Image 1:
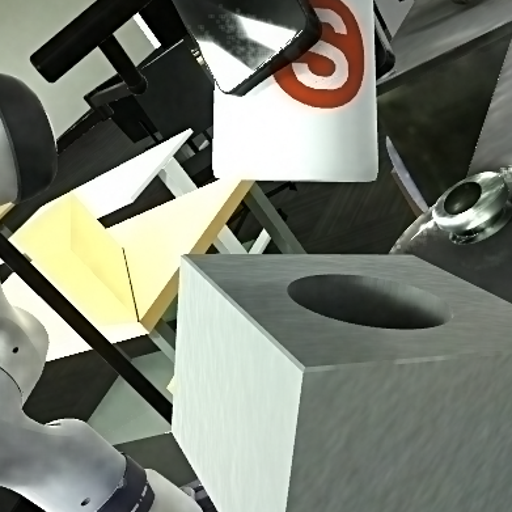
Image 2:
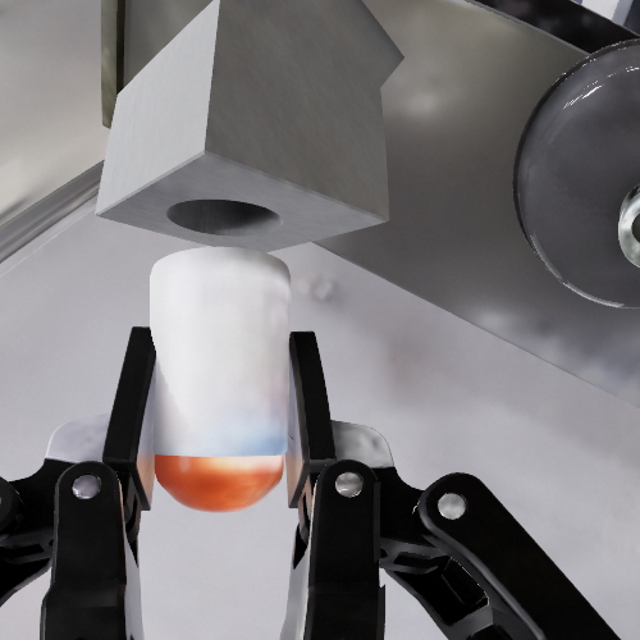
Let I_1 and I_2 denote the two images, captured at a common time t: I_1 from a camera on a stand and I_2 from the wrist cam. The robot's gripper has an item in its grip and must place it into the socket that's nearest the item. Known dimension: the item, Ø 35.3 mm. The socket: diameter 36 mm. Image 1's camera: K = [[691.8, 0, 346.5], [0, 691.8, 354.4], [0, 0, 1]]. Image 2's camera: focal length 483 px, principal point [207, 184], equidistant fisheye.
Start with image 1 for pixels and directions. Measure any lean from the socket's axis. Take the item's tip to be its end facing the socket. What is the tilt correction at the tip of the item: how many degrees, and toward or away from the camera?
8° away from the camera

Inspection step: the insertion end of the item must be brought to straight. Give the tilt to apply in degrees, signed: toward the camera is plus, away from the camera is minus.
-8°

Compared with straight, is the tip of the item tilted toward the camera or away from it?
The tip is tilted 8° toward the camera.

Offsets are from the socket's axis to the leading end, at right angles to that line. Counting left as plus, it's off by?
19.3 mm

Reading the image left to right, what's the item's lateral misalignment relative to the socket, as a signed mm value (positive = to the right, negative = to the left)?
-19.3 mm

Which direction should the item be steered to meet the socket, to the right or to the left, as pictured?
It should be steered to the right.

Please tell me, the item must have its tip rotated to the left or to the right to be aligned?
To the left.

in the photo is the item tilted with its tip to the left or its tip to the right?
right

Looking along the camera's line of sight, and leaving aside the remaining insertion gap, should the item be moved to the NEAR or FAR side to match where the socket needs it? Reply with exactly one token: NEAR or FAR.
NEAR

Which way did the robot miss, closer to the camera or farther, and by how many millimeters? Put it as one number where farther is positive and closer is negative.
+9.7 mm

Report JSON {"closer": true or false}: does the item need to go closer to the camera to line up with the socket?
{"closer": true}
